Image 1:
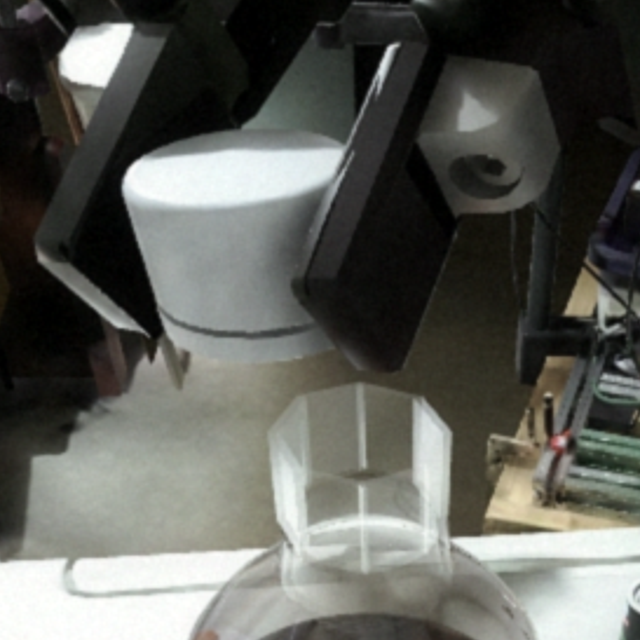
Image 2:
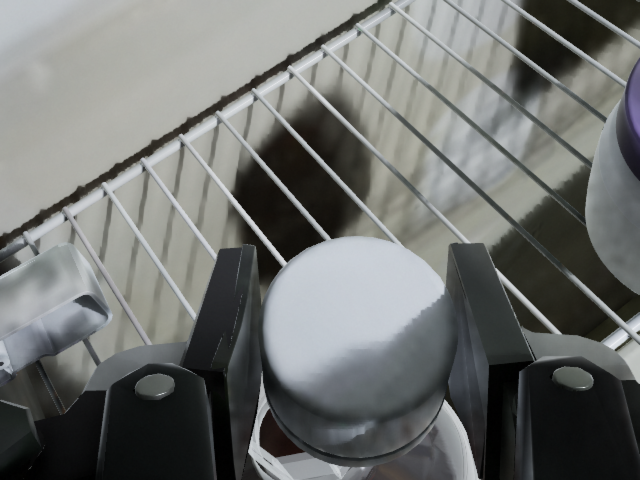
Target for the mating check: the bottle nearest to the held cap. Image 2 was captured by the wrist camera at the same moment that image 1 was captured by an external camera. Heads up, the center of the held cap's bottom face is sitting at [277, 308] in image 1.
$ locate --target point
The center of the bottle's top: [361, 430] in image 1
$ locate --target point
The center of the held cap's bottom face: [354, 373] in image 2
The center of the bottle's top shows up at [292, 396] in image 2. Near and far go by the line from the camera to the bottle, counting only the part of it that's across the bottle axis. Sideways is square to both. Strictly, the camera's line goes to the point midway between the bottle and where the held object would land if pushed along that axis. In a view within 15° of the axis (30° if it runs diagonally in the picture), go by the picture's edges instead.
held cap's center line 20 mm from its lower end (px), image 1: [247, 167]
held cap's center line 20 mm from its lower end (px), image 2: [353, 322]
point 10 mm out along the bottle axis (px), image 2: [281, 378]
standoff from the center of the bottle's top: 15 mm
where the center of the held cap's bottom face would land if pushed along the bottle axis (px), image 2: [365, 403]
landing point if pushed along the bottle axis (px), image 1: [286, 398]
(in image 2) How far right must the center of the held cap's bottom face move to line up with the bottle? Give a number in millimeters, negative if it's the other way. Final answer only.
-12
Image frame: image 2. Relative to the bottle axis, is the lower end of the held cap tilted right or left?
left
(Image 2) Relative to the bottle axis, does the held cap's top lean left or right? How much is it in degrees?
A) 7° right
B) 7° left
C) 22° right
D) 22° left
A
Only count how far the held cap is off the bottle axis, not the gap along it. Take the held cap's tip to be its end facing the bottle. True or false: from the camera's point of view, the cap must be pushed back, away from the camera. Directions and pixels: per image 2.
True
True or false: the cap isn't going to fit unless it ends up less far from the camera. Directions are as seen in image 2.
False
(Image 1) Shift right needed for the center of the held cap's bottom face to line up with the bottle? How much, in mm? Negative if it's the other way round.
11
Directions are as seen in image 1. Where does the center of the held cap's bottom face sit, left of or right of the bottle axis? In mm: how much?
left, 11 mm
